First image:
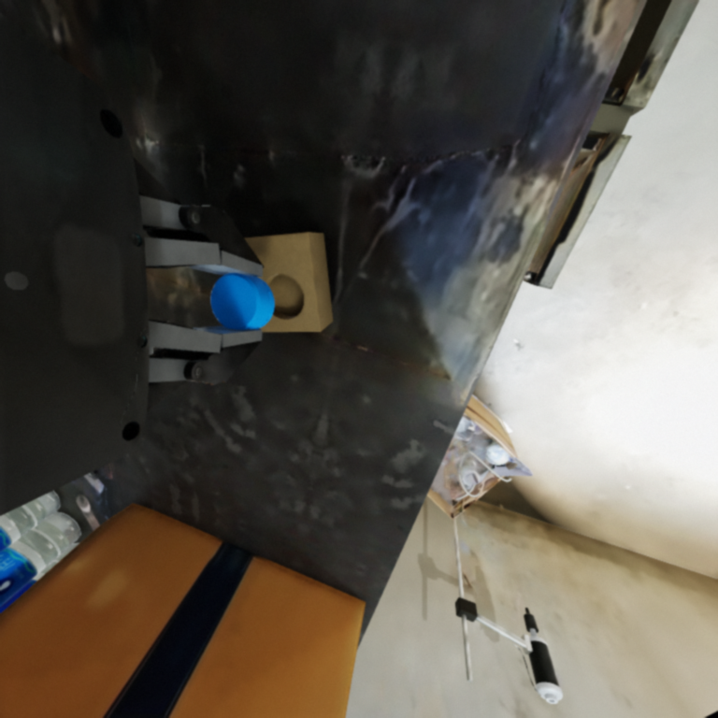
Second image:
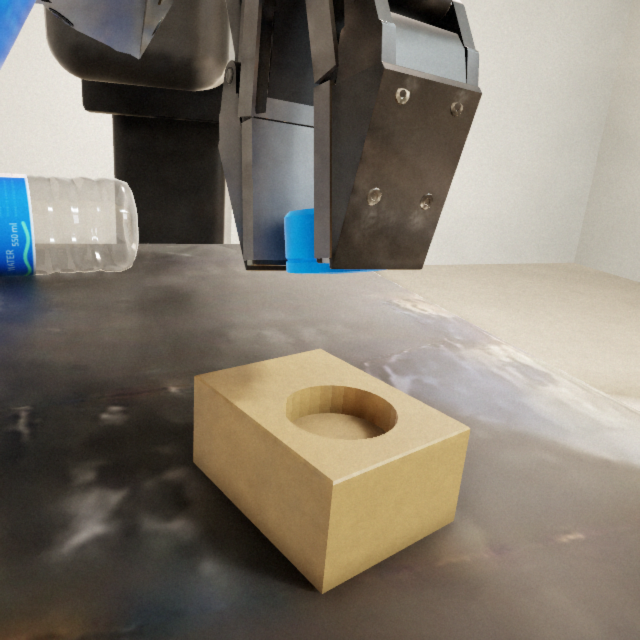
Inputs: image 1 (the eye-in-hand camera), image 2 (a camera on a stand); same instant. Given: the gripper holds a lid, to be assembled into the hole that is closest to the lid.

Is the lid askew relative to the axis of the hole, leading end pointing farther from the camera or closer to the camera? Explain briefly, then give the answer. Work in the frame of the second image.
If it were straight, the lid would be seen about 77° from end-on
It's seen about 87° from end-on
Its rear end leans 87 - 77 = 10° farther from the camera, so its leading end points closer to the camera
=> closer
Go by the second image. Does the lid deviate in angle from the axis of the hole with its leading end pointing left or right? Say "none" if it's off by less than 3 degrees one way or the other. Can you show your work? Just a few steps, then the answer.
Leading end at (344, 270)
10 mm back along its center line: (342, 231)
If it were straight, that would be at (348, 231)
The difference has a component of 5.8 px left
At about 3.95 px/mm, that's 5.8 / 3.95 = 1.5 mm
Its rear end leans asin(1.5 / 10) = 9° that way, so its leading end points right
=> right
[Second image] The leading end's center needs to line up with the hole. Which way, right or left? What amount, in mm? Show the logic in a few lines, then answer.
Leading end at (344, 270), hole at (340, 409)
Gap along the axis ≈ 38.3 mm
Pushed straight in, it lands at (332, 404)
Its miss has a component of 8.7 px left
Scale that way ≈ 3.63 px/mm
Offset = 8.7 / 3.63 = 2.4 mm
=> 2.4 mm right
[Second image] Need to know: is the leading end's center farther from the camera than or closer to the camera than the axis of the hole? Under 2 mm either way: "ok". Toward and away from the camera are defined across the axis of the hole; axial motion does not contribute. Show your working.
The second image: leading end at (344, 270), hole at (340, 409)
The first image: leading end at (251, 302), hole at (282, 297)
Let g be the gap along the axis, d the offset away from the second image's camera, and s the offset to the right in the second image
s ≈ -2.4 mm
In the second image it looks 35.4 mm out along the axis: 0.89 g + 0.45 d = 35.4
In the first image it looks 17.6 mm out along the axis: 0.49 g - 0.75 d - 0.44 s = 17.6
Solving: g = 38.3 mm, d = 3.0 mm
=> farther
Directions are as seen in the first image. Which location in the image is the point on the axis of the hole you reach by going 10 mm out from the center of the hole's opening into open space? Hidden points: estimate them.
(275, 300)
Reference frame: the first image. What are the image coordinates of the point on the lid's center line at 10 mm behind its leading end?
(240, 302)
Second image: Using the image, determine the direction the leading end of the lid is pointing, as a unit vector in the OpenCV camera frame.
[0.06, 0.99, 0.14]
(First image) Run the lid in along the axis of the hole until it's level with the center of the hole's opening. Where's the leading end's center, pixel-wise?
(282, 291)
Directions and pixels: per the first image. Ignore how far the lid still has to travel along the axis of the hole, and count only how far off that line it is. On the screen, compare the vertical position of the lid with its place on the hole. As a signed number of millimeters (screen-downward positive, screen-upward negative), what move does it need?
+3.5 mm
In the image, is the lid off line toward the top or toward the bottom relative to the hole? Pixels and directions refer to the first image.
Toward the top
